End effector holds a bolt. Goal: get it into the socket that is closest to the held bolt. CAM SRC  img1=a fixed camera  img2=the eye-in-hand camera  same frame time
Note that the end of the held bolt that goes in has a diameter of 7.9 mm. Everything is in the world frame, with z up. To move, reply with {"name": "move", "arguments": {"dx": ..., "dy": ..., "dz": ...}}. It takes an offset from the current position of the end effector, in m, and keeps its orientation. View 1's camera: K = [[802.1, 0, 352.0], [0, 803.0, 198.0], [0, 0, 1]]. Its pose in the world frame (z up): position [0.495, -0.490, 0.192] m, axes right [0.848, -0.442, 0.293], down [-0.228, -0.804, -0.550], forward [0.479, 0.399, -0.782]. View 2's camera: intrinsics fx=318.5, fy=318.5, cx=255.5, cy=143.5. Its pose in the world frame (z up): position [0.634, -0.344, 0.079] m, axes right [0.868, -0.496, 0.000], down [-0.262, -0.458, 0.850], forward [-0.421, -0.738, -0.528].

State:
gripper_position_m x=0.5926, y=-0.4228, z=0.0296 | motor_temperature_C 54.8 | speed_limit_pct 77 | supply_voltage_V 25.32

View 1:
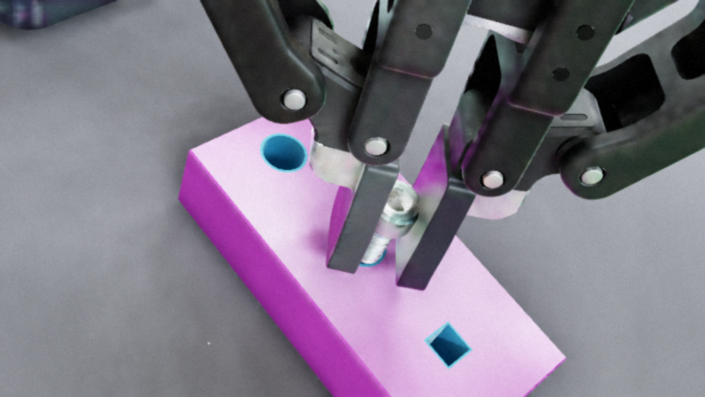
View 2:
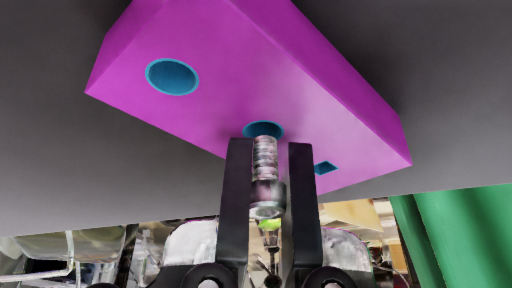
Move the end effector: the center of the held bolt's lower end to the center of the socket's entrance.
{"name": "move", "arguments": {"dx": 0.0009, "dy": 0.0025, "dz": -0.0019}}
